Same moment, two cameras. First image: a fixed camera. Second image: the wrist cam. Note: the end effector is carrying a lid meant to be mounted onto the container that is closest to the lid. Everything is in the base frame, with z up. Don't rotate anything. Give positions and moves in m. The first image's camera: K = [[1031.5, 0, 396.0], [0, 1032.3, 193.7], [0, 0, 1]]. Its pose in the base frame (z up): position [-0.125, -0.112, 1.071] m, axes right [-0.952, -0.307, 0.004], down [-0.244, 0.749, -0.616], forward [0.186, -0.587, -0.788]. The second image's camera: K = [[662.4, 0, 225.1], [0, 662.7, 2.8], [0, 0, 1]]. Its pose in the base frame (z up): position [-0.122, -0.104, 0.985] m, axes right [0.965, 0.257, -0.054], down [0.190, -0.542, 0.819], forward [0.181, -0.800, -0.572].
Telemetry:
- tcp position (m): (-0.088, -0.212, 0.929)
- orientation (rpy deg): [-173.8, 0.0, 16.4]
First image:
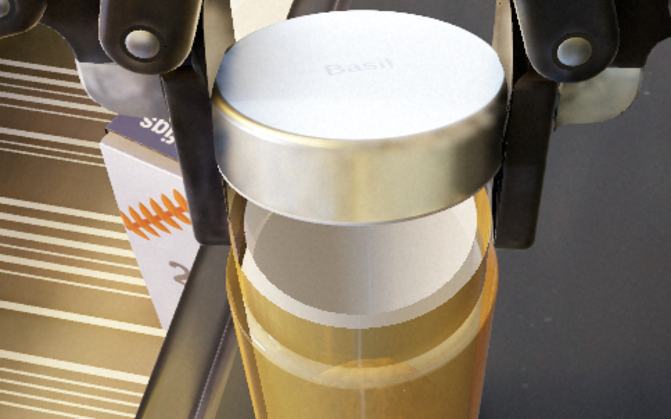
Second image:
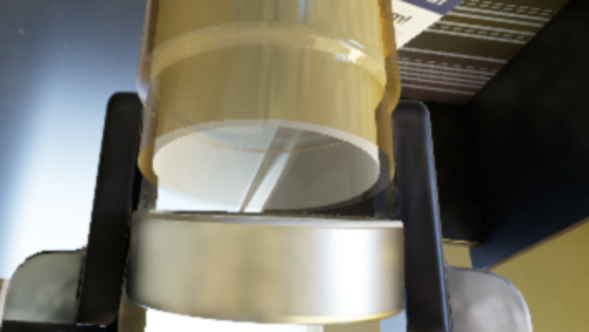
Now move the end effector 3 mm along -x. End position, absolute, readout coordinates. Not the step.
(-0.091, -0.212, 0.929)
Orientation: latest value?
[-173.8, 0.0, 16.4]
